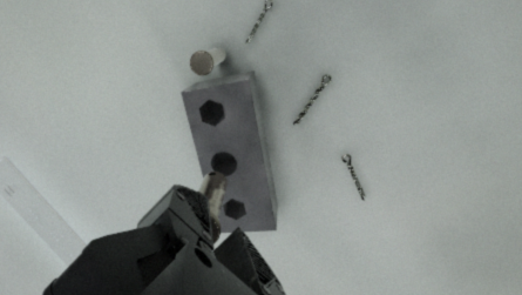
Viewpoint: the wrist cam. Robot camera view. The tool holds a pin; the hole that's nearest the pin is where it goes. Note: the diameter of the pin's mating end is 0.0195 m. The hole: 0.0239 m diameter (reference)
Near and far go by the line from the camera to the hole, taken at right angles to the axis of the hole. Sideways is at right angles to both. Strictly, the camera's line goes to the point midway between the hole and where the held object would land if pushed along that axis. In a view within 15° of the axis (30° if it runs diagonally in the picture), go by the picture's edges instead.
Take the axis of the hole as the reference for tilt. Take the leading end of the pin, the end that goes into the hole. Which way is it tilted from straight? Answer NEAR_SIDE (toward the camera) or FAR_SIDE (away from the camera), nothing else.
FAR_SIDE
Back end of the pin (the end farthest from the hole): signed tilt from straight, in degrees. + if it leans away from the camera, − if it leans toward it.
-4°
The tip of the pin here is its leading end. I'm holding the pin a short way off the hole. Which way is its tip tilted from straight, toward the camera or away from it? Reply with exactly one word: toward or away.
away
